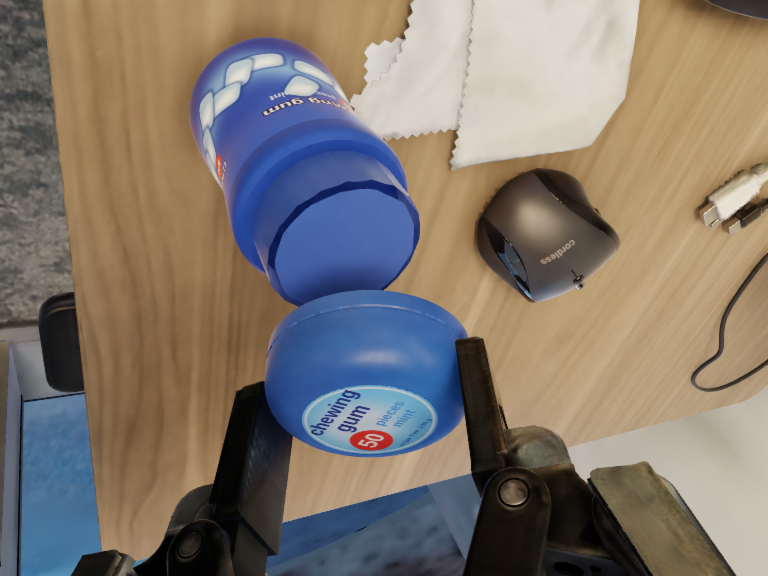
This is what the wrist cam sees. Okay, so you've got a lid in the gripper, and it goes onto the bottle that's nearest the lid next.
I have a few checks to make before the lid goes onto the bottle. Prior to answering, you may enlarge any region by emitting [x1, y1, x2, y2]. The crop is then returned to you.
[190, 130, 550, 490]
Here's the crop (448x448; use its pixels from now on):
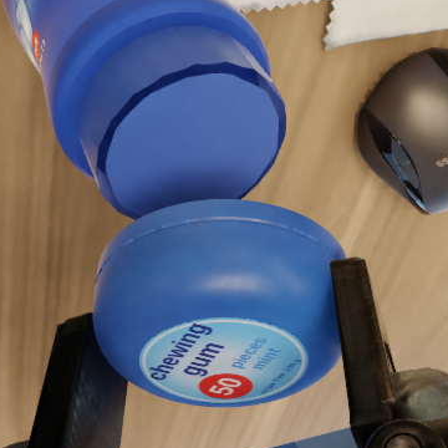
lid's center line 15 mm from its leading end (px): (224, 338)
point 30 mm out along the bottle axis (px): (247, 241)
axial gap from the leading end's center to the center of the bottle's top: 26.8 mm
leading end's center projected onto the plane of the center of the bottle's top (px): (183, 199)

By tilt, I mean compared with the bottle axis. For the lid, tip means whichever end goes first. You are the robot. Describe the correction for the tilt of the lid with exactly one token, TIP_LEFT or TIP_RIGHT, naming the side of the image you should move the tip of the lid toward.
TIP_LEFT

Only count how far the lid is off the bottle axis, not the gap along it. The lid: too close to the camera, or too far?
Too far

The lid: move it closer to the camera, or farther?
Closer
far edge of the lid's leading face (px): (258, 342)
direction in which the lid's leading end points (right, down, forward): [-0.01, -0.73, 0.68]
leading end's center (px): (224, 278)
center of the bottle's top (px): (196, 153)
